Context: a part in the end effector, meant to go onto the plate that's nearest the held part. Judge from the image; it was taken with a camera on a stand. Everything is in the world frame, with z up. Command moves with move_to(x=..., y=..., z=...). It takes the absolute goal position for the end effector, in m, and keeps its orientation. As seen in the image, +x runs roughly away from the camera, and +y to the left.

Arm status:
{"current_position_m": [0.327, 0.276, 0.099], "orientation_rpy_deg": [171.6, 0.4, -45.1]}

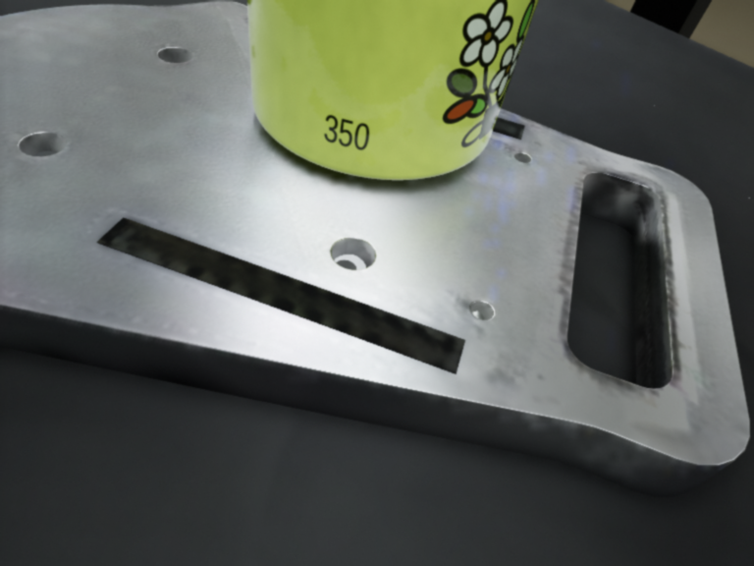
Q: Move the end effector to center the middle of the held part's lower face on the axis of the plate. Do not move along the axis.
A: move_to(x=0.305, y=0.300, z=0.099)
